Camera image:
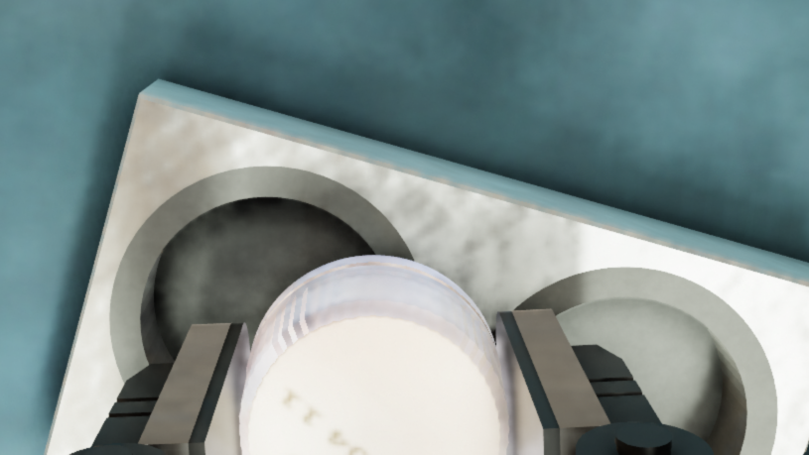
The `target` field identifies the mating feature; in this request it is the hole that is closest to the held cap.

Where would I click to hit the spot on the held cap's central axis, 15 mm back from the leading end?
[375, 424]
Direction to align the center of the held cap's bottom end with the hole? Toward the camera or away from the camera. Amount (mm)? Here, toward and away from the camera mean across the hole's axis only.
toward, 5.7 mm
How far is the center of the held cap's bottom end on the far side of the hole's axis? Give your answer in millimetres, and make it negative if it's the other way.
5.7
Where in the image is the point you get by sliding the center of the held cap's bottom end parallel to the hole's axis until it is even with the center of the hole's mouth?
[373, 372]
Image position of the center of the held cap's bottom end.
[373, 376]
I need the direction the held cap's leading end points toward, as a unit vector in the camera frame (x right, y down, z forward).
[0.01, -0.14, 0.99]
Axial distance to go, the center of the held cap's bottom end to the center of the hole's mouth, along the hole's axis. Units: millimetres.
1.4 mm
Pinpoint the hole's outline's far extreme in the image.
[259, 444]
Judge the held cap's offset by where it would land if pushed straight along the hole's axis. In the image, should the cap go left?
Yes
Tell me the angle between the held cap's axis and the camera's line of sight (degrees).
22°
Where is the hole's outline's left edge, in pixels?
[139, 312]
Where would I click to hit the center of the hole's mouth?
[268, 322]
